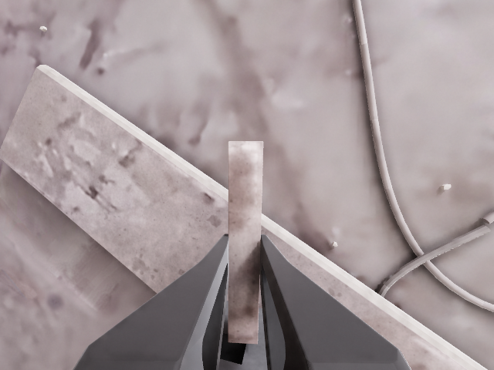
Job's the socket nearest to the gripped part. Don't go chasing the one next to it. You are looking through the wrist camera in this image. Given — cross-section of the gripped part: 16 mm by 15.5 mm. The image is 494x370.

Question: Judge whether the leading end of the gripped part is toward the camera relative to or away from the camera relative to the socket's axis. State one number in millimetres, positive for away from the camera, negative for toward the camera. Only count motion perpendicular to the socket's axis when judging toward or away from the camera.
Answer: 2.7
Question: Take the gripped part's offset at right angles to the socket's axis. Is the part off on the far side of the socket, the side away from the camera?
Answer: Yes
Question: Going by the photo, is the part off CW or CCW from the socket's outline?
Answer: It's off 9° CCW.
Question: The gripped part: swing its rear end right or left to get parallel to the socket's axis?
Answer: right
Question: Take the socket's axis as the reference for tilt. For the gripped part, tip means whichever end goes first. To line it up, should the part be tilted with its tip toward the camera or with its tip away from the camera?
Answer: Tilt it 4° with its tip toward the camera.
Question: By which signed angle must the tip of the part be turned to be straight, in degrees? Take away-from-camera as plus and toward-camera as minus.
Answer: -4°
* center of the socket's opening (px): (229, 347)
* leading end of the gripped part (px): (243, 331)
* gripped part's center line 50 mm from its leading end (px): (244, 249)
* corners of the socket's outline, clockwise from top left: (219, 332), (247, 339), (241, 364), (209, 355)
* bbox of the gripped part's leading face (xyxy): [227, 320, 257, 344]
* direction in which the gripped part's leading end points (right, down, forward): [-0.02, 0.99, 0.17]
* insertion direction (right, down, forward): [-0.11, 0.99, 0.10]
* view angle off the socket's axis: 47°
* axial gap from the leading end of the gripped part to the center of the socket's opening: 8.1 mm
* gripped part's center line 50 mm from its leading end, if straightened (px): (253, 247)
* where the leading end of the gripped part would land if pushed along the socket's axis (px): (242, 344)
